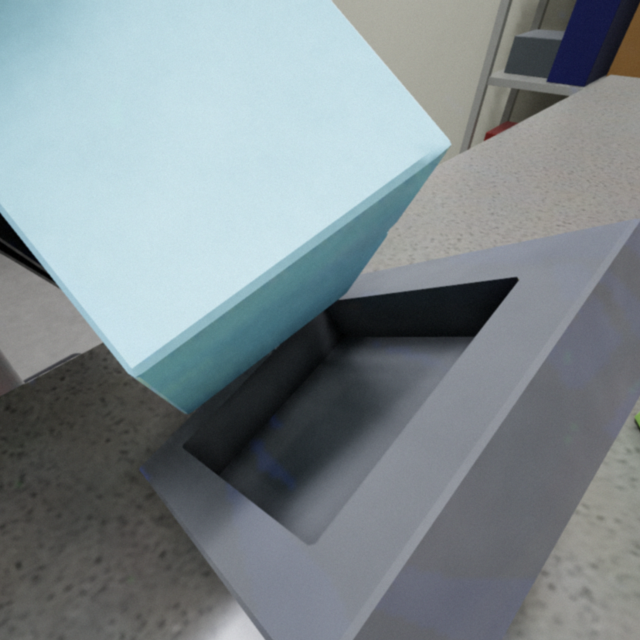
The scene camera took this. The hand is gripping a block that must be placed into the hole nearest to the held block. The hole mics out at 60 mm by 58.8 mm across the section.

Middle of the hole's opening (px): (318, 378)
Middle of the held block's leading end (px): (283, 318)
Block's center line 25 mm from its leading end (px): (203, 220)
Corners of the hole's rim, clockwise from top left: (321, 302), (522, 276), (311, 548), (181, 446)
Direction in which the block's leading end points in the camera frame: [0.63, 0.78, -0.03]
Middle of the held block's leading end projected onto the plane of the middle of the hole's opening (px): (326, 378)
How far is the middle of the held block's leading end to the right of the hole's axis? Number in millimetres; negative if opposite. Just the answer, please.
1.5
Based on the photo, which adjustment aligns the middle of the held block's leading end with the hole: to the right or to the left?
Left
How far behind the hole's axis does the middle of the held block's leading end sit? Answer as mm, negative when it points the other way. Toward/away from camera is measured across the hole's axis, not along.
-2.3
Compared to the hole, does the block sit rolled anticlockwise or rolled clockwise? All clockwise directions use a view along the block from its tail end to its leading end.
Clockwise
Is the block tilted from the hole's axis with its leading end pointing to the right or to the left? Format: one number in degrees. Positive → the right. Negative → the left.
3
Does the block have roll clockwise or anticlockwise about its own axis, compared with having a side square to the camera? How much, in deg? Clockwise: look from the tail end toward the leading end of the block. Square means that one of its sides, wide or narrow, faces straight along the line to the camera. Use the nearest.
17° anticlockwise
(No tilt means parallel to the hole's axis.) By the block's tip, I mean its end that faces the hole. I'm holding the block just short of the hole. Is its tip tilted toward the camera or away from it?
Toward the camera.
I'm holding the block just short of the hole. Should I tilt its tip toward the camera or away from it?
Away from the camera.
